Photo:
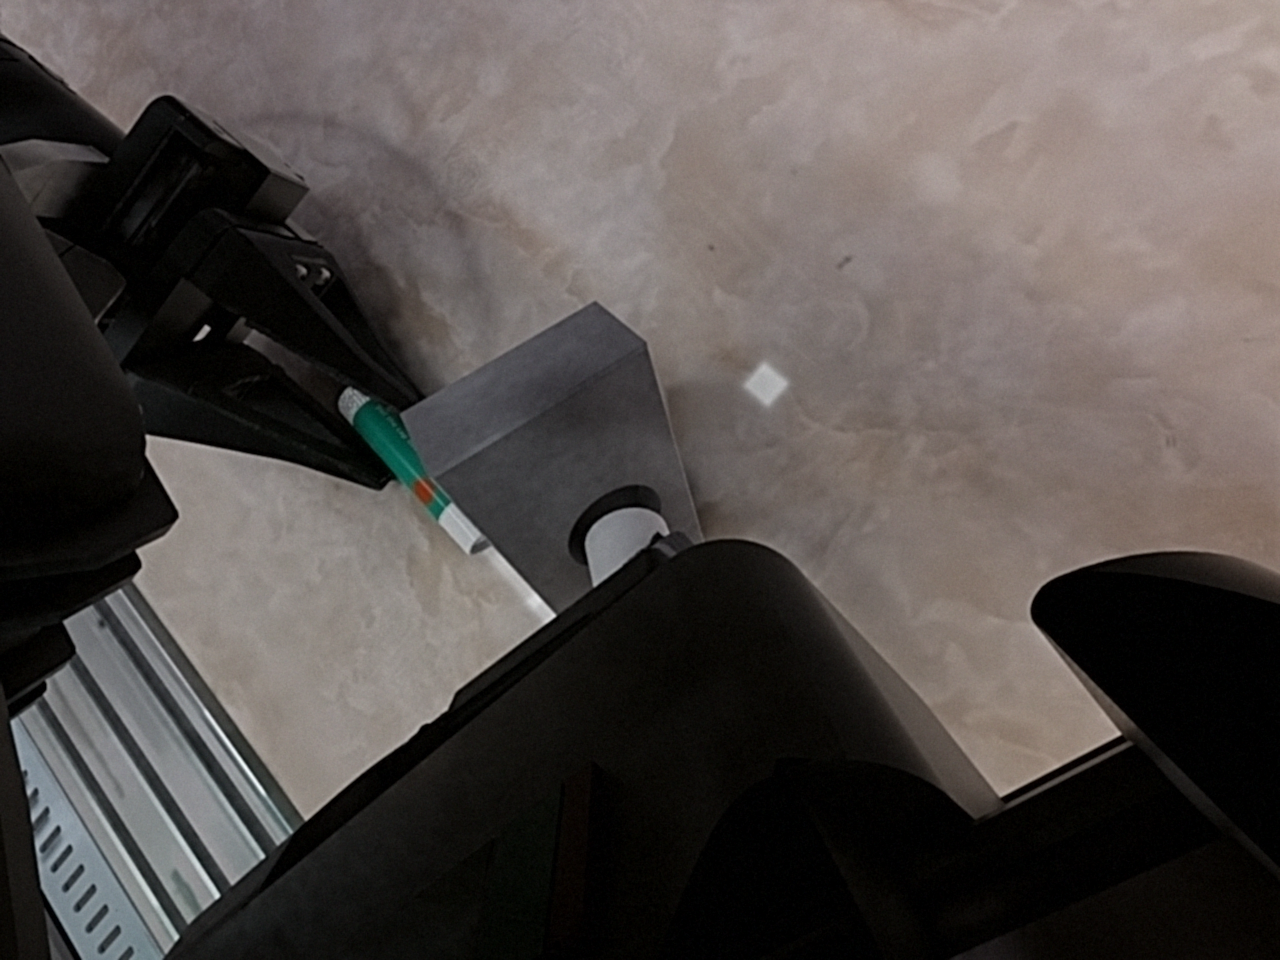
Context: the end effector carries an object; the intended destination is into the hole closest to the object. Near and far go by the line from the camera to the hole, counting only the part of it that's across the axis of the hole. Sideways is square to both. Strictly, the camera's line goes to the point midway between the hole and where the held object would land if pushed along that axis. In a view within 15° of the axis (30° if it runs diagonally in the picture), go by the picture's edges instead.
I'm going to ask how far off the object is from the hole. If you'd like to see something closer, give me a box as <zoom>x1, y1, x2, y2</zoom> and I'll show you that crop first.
<zoom>510, 430, 690, 610</zoom>
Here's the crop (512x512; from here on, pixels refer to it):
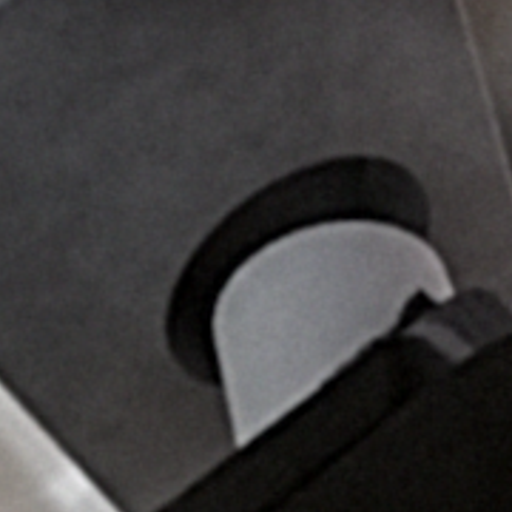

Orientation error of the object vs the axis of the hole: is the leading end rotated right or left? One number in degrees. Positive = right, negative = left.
15.2

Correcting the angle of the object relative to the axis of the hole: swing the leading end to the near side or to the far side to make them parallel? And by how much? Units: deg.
Near side, 11.0°
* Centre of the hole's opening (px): (303, 276)
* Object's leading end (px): (332, 311)
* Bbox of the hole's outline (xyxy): [165, 154, 429, 387]
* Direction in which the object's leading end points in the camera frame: [-0.22, -0.62, 0.75]
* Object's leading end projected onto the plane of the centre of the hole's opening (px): (304, 274)
